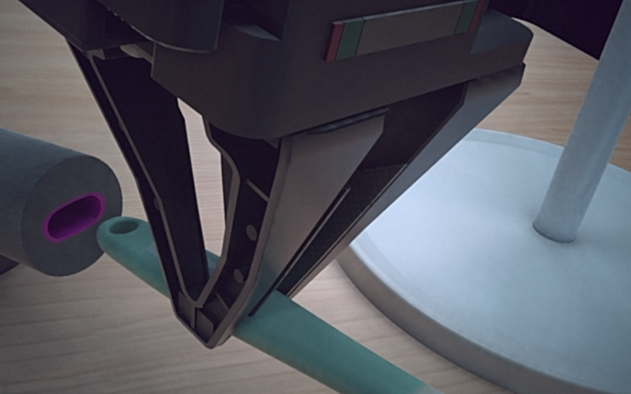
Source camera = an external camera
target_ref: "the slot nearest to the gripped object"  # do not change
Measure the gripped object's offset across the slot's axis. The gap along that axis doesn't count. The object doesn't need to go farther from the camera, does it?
No, it doesn't.
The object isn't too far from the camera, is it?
Yes, it is.
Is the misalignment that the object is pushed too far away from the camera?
Yes
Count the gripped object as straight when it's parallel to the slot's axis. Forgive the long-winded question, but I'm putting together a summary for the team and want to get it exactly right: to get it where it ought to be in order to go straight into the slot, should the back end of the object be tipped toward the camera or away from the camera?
Away
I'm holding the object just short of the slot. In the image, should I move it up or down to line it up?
down
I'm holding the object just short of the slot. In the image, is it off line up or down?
up
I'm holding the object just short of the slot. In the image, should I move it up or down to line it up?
down
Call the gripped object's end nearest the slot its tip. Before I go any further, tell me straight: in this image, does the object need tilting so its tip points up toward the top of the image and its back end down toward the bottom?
No
